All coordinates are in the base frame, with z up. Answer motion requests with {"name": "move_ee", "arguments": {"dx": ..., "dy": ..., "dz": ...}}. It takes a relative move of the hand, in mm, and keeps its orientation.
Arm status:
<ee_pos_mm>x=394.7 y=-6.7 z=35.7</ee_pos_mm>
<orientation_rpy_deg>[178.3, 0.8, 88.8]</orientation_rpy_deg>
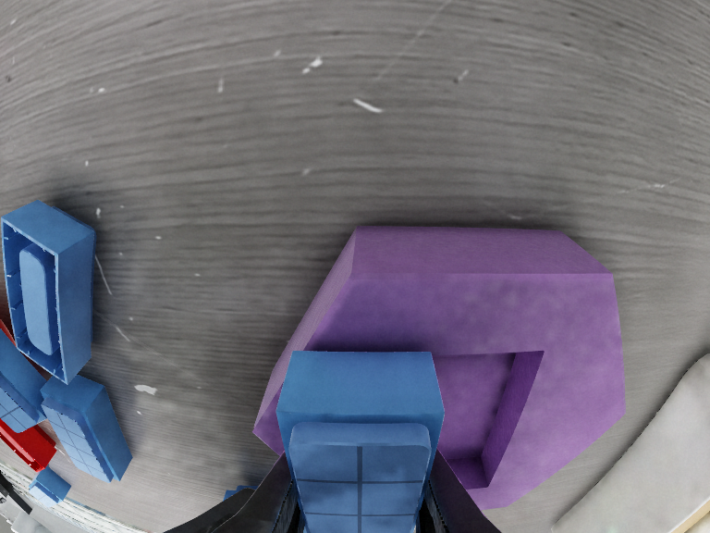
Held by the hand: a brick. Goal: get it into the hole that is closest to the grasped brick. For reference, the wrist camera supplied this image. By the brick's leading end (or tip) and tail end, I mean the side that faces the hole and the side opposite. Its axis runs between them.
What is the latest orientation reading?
[178.3, 0.8, 88.8]
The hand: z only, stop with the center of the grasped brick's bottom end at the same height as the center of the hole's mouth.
{"name": "move_ee", "arguments": {"dx": 0.0, "dy": 0.0, "dz": -2.3}}
